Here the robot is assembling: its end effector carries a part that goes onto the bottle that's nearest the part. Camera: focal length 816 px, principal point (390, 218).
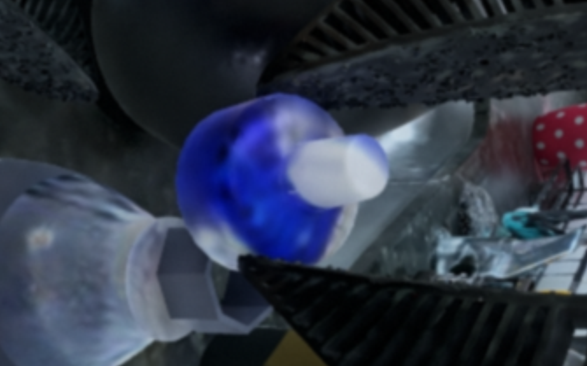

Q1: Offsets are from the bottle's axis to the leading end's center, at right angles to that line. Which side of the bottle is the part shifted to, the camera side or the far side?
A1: The camera side, 9.9 mm.

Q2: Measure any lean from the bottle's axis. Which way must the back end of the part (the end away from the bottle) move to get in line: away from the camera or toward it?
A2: Away from the camera

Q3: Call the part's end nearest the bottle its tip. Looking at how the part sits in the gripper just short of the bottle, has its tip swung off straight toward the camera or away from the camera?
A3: Its tip has swung 15° away from the camera.

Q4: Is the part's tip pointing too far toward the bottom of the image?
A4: Yes

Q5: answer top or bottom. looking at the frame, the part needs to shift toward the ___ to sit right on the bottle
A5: bottom

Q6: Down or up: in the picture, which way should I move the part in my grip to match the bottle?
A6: down

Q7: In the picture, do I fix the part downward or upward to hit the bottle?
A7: Fix it downward in the picture.
